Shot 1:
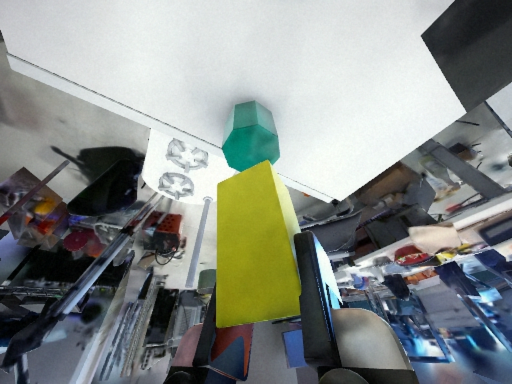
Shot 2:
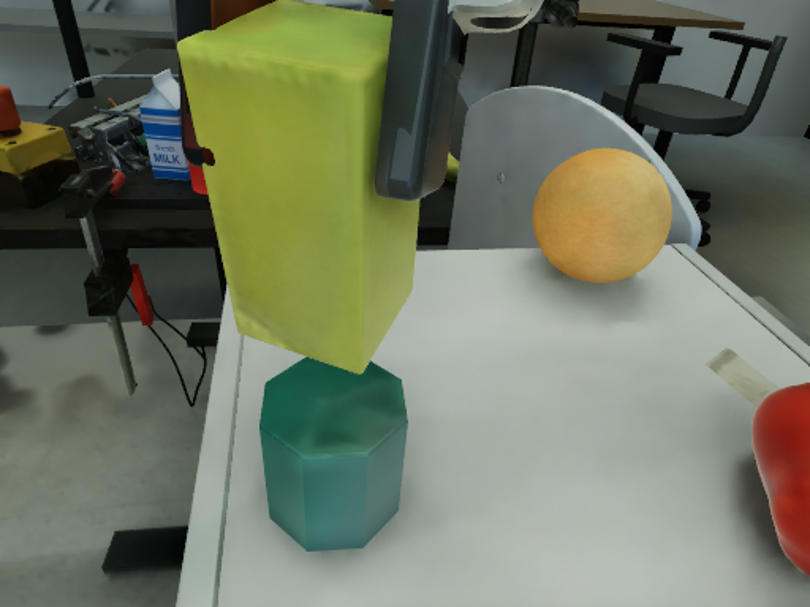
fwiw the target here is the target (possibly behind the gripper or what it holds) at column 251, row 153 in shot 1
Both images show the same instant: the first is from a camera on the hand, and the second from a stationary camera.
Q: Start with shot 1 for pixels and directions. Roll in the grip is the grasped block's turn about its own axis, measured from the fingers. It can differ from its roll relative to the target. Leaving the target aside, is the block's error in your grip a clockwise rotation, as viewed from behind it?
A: Yes

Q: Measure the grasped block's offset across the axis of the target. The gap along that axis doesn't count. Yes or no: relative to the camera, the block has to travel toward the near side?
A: Yes

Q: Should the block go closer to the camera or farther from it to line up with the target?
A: Closer

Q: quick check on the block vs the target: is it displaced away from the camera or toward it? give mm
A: away from the camera, 1.8 mm

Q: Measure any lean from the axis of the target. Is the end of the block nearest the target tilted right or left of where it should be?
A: left

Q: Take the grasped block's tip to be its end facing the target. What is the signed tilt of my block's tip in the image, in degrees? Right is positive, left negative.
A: -4°

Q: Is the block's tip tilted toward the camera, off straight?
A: Yes.

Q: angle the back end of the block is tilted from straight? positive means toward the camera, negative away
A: -6°

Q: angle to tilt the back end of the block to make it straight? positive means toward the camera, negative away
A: +6°
